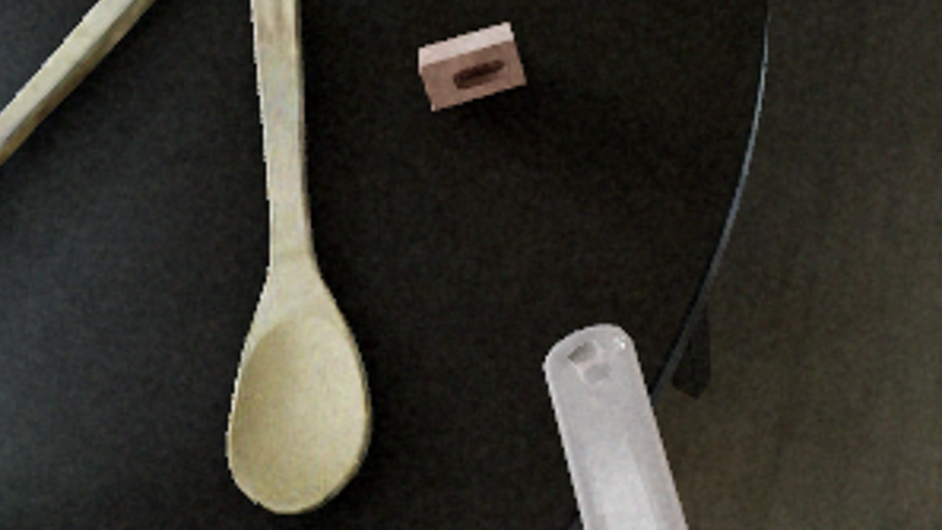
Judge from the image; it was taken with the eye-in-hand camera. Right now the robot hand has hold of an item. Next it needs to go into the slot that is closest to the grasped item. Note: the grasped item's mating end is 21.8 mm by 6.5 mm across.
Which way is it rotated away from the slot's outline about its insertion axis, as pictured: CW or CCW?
CCW
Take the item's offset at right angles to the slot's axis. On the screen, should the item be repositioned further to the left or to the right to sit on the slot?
It should be repositioned further to the left.
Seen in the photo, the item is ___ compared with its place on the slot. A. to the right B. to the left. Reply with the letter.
A
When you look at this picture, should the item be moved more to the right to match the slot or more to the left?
left
